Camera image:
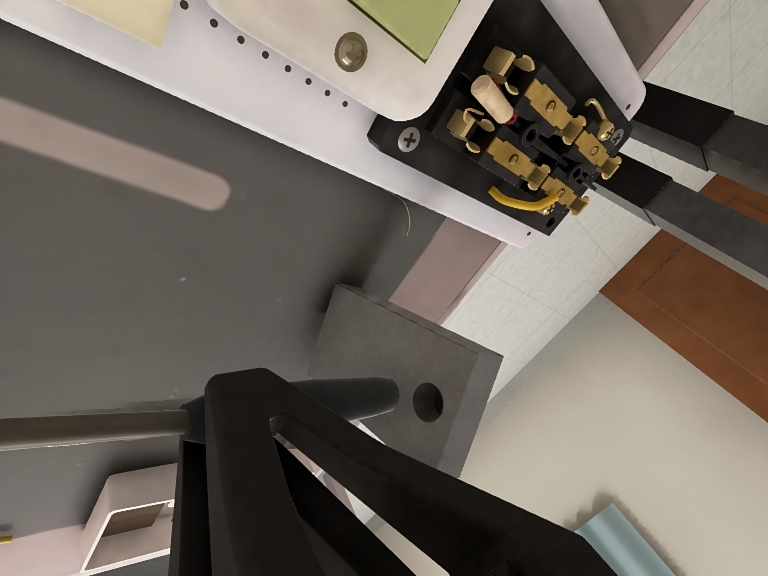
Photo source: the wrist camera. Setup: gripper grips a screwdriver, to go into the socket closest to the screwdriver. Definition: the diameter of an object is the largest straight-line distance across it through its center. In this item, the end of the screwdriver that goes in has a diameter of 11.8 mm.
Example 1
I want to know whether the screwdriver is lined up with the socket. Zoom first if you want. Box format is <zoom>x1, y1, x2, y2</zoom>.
<zoom>290, 300, 500, 510</zoom>
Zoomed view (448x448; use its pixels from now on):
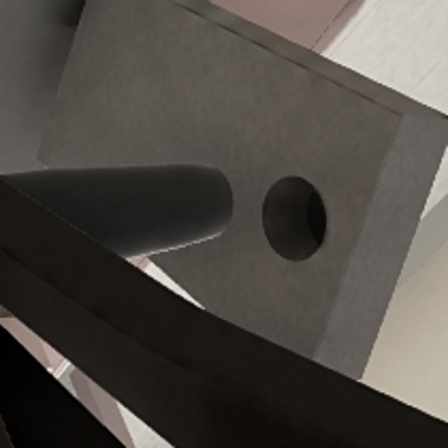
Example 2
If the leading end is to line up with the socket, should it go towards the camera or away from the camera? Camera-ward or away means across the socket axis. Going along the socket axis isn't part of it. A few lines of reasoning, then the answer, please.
Leading end at (214, 199), socket at (293, 218)
Gap along the axis ≈ 20.8 mm
Pushed straight in, it lands at (300, 197)
Its miss has a component of 8.8 px towards the camera
Scale that way ≈ 4.65 px/mm
Offset = 8.8 / 4.65 = 1.9 mm
=> away
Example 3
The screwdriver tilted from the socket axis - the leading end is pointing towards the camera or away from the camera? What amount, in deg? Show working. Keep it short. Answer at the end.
If it were straight, the screwdriver would be seen about 44° from end-on
It's seen about 41° from end-on
Its rear end leans 44 - 41 = 3° towards the camera, so its leading end points away from the camera
=> away, 3°
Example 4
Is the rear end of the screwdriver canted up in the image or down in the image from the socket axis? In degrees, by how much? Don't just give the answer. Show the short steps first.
Leading end at (214, 199)
20 mm back along its center line: (117, 211)
If it were straight, that would be at (111, 202)
The difference has a component of 8.6 px down in the image
At about 7.73 px/mm, that's 8.6 / 7.73 = 1.1 mm
Its rear end leans asin(1.1 / 20) = 3° that way, so its leading end points up in the image
=> down, 3°
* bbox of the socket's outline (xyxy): [261, 175, 326, 261]
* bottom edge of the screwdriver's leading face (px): (217, 233)
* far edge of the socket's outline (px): (261, 219)
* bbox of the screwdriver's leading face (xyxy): [190, 167, 239, 232]
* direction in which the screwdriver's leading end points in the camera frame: [0.66, 0.12, 0.74]
